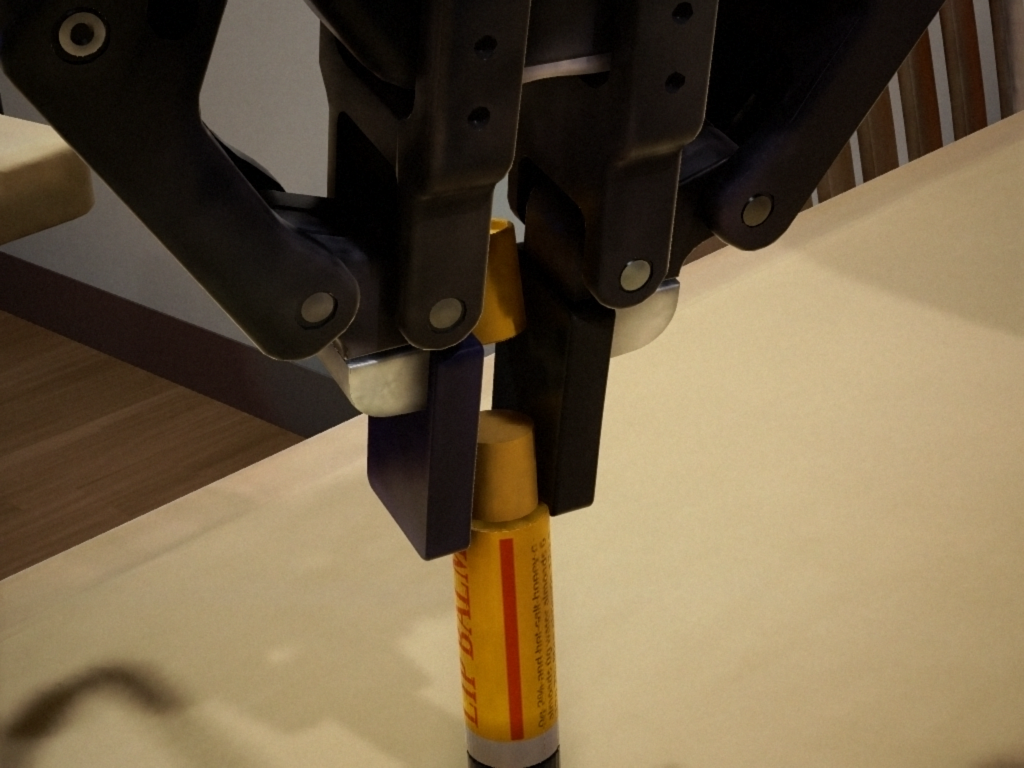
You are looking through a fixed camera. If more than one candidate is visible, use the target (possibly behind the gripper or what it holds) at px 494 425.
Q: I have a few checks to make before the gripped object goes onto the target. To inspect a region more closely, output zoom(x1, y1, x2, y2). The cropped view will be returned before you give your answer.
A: zoom(370, 280, 560, 470)
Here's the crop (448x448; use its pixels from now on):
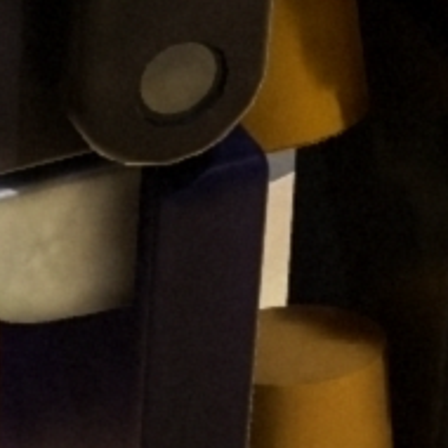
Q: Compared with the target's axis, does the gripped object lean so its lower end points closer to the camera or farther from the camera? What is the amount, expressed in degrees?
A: Closer, 8°
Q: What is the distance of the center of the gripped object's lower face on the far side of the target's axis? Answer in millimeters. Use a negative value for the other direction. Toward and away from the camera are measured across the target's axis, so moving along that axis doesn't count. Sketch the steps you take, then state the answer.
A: Lower end at x=245, y=127, target at x=293, y=344
Gap along the axis ≈ 13.6 mm
Pushed straight on, it lands at x=258, y=329
Its miss has a component of 17.2 px farther from the camera
Scale that way ≈ 6.88 px/mm
Offset = 17.2 / 6.88 = 2.5 mm
So: 2.5
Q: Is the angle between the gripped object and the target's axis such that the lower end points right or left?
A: Right
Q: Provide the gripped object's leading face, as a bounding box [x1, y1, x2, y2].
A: [121, 92, 370, 163]
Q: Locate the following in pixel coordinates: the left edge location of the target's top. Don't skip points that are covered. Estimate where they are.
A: x=198, y=350
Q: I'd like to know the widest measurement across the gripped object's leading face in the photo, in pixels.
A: 251 px
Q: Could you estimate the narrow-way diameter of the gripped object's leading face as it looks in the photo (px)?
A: 63 px
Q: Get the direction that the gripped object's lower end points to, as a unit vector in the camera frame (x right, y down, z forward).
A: [0.12, 0.95, 0.28]
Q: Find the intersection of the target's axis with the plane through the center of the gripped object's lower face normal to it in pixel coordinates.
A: x=280, y=140
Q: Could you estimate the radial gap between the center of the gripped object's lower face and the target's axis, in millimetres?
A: 3.2 mm
